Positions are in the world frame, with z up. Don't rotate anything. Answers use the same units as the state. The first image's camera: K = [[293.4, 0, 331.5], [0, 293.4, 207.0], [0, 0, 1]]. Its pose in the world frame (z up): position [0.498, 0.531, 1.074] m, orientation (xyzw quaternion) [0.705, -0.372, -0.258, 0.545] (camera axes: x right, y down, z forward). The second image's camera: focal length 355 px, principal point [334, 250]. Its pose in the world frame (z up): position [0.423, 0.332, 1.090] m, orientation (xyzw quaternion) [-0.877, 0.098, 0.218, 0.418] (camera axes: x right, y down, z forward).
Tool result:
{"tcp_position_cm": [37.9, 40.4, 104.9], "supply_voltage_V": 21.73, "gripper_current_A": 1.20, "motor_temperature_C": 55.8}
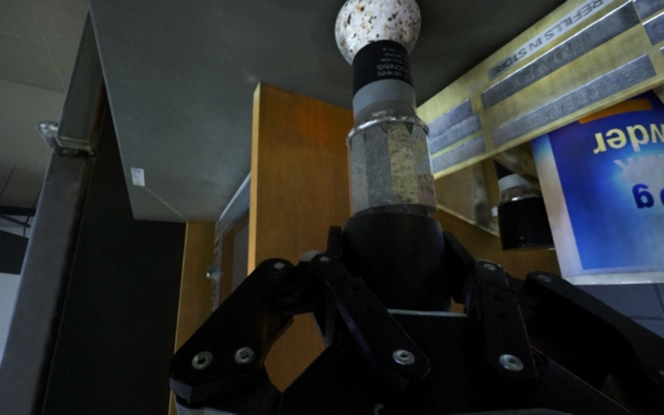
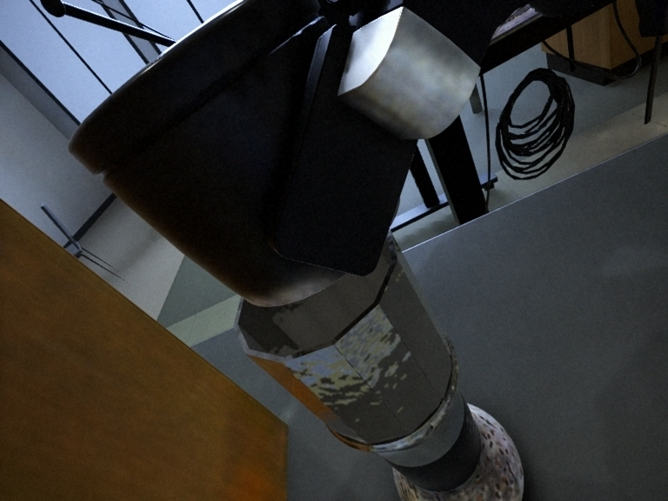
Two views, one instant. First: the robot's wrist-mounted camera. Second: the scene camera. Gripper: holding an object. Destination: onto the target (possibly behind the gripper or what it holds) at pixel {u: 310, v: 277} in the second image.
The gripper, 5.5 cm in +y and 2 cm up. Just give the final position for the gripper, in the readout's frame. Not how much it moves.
[37.9, 45.9, 106.9]
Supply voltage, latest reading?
21.73 V
